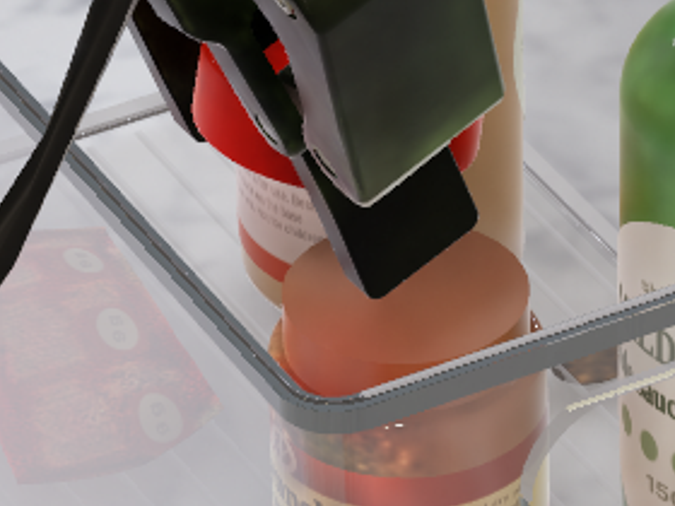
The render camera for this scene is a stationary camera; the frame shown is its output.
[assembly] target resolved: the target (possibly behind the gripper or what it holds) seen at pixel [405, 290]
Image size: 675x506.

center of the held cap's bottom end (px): (335, 126)
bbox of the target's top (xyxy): [280, 219, 530, 364]
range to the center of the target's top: 97.0 cm

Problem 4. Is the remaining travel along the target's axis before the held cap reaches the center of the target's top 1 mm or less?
no
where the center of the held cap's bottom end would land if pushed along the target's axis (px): (343, 336)

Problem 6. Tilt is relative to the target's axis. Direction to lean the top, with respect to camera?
Toward the camera.

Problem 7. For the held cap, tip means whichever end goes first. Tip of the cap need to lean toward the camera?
No

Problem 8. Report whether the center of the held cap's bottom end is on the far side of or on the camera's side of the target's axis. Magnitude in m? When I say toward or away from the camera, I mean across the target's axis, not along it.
0.012 m to the camera's side

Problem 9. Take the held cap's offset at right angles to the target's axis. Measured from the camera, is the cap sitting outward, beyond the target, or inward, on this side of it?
Inward

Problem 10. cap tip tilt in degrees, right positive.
-9

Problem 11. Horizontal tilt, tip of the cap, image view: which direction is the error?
Left
